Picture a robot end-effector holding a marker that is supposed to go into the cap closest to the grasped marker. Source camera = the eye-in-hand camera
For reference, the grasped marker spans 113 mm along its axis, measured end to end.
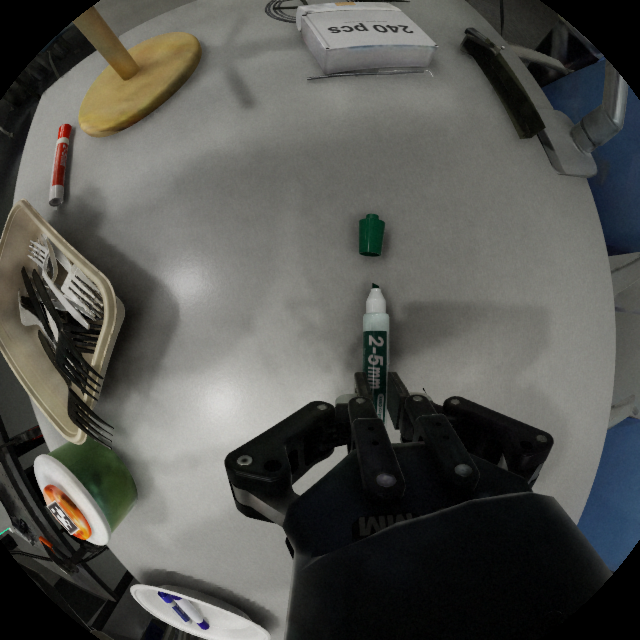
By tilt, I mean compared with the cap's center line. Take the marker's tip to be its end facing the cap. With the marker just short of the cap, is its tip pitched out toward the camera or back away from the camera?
Back away from the camera

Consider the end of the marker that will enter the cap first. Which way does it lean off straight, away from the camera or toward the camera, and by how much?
Away from the camera, 10°

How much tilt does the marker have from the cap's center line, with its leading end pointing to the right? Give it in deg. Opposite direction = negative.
-6

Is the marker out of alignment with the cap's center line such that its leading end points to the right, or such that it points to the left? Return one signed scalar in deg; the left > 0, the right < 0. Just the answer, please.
6

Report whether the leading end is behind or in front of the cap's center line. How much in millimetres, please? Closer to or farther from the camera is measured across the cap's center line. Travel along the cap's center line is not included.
Can't tell exactly from this view: probably between 4.0 mm in front and 10.0 mm behind. A closer look or another angle would help.
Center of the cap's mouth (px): [369, 254]
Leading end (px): [374, 282]
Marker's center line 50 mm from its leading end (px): [374, 357]
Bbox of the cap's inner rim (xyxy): [360, 252, 379, 256]
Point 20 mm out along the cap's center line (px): [367, 283]
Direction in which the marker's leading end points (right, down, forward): [0.03, -0.99, 0.14]
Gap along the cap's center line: 19.0 mm
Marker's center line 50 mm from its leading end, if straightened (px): [366, 355]
